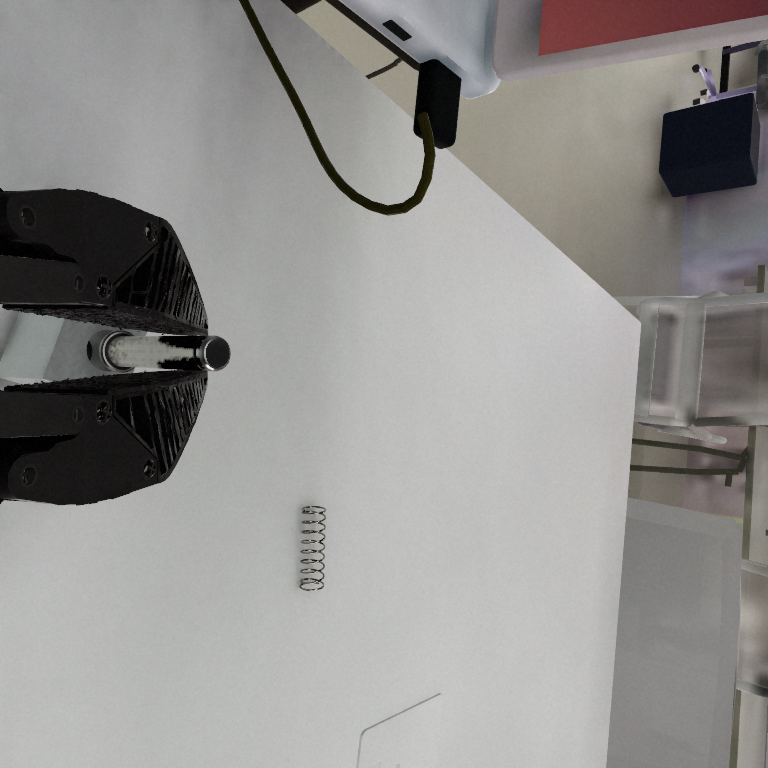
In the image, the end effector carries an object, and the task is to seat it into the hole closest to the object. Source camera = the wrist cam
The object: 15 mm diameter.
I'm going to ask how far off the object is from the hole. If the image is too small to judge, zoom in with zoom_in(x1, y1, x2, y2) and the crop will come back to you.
zoom_in(20, 280, 220, 480)
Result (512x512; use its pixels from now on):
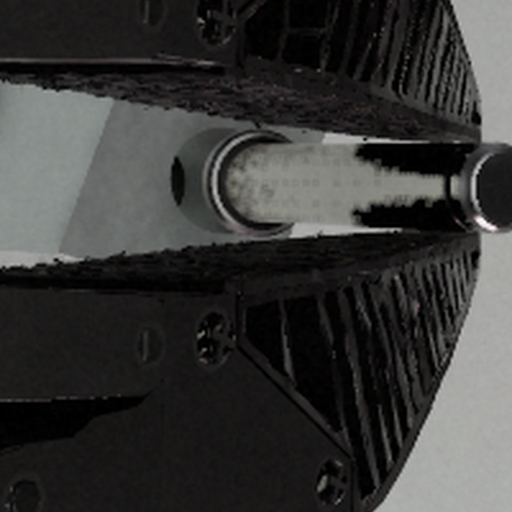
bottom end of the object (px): [255, 183]
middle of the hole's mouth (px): [225, 180]
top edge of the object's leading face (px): [253, 129]
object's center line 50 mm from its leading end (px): [467, 187]
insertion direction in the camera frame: [-0.78, -0.03, 0.62]
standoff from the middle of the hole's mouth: 16.3 mm
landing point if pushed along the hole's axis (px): [199, 183]
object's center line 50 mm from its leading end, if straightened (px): [463, 182]
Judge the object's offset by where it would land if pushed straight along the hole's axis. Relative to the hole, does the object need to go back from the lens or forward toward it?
Back from the lens, 3.7 mm.
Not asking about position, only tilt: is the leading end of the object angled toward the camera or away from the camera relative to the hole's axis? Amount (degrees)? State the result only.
toward, 1°
